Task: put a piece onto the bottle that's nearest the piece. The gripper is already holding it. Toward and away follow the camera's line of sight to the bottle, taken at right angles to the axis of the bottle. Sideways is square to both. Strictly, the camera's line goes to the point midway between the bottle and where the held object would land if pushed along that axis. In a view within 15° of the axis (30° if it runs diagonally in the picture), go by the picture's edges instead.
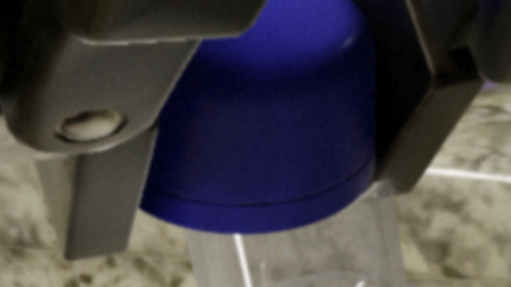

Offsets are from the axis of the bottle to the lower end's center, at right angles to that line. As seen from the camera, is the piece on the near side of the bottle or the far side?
near
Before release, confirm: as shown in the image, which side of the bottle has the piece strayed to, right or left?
Left
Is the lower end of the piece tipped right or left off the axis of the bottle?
left
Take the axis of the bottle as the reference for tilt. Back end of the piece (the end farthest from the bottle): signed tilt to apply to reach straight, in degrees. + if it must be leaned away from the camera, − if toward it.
14°
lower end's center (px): (245, 159)
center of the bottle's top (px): (286, 184)
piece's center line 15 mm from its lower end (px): (242, 48)
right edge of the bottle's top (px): (390, 167)
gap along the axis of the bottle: 5 mm
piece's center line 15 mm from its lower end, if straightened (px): (221, 37)
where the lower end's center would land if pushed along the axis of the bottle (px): (253, 195)
